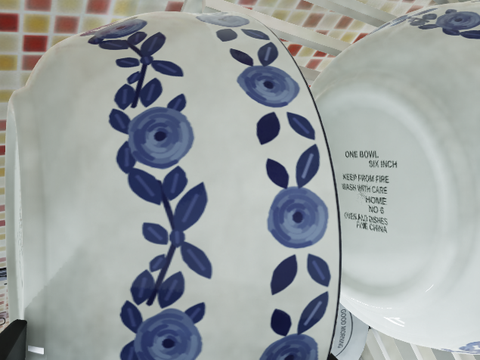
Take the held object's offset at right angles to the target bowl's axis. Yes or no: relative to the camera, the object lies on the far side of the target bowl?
Yes

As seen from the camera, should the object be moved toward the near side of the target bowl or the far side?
near

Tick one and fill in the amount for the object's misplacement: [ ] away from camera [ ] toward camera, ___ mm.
Away from camera, 26.3 mm

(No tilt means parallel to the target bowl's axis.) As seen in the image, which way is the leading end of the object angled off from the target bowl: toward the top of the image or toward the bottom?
bottom
